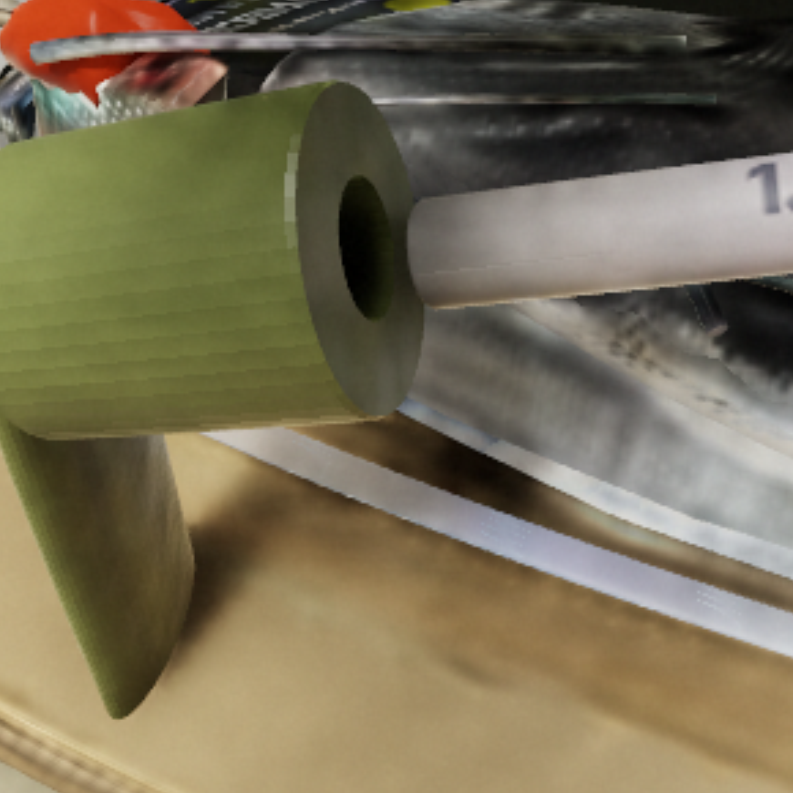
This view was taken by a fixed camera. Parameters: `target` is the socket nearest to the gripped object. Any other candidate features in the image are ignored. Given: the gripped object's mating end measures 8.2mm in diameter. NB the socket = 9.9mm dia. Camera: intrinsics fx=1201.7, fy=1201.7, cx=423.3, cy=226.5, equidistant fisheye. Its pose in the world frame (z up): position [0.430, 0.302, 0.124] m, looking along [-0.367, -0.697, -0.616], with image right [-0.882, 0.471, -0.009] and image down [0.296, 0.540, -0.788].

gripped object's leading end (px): (424, 254)
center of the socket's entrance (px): (368, 248)
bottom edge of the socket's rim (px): (377, 321)
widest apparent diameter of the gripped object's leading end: 111 px
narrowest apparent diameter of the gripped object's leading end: 36 px
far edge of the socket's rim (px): (393, 245)
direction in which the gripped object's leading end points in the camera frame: [-0.94, 0.11, 0.32]
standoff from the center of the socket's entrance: 1.0 mm
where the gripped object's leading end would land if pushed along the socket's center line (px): (411, 256)
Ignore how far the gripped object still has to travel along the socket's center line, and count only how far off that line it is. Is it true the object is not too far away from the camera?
No
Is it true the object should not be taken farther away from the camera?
Yes
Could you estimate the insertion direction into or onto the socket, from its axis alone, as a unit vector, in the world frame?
[0.75, -0.60, -0.28]
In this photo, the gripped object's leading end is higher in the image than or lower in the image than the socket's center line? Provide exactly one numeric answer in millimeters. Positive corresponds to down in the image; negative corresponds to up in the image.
0.9
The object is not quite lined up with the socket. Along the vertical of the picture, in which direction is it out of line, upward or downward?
Downward
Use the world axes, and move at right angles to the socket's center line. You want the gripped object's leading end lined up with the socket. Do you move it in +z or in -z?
+z
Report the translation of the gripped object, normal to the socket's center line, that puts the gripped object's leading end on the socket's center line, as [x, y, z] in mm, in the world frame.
[5.2, 3.9, 5.6]
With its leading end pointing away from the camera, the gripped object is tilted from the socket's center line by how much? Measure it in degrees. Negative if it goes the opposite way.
0.4
